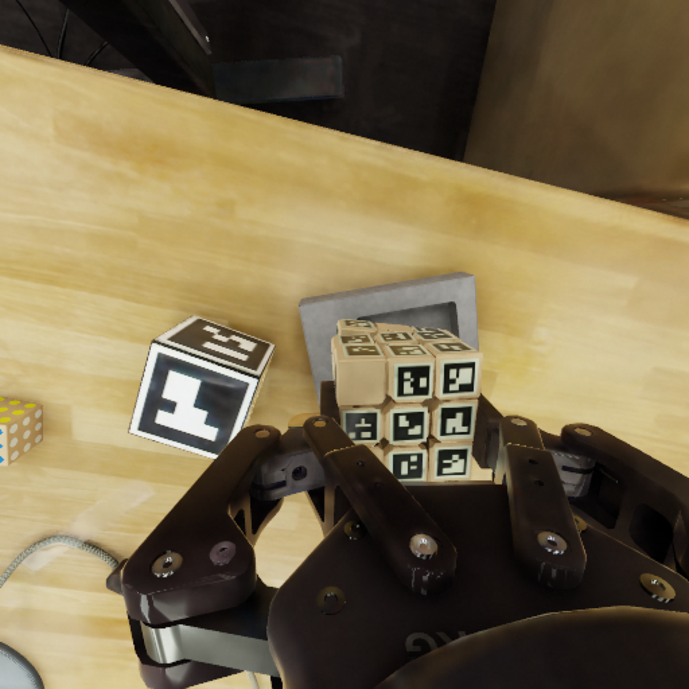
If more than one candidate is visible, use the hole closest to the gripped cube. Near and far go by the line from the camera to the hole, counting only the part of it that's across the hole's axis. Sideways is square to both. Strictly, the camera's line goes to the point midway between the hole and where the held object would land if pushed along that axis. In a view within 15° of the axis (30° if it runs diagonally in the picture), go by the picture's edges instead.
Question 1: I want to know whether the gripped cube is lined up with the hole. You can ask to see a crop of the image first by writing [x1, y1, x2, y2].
[250, 200, 520, 470]
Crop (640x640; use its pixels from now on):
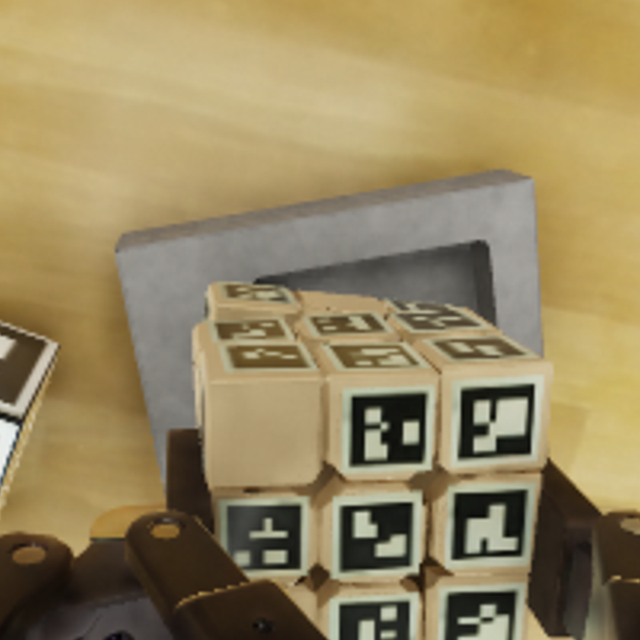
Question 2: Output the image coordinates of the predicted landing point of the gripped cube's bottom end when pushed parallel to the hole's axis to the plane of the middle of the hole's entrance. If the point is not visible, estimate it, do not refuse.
[304, 373]
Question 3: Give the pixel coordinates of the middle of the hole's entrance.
[383, 371]
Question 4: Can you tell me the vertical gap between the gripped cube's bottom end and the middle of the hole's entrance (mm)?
25.7 mm
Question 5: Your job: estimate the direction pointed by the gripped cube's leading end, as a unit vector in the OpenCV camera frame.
[-0.04, -0.29, 0.96]
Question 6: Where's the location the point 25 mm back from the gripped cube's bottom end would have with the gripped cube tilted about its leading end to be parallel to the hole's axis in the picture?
[337, 458]
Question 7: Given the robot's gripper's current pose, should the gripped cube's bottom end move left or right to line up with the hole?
Right
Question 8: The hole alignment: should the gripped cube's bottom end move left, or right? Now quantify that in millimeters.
Right, 18.2 mm
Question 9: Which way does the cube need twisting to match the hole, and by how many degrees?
Counterclockwise, 15°
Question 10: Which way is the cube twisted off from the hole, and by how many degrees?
Clockwise, 15°
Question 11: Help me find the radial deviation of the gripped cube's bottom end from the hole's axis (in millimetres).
20.4 mm
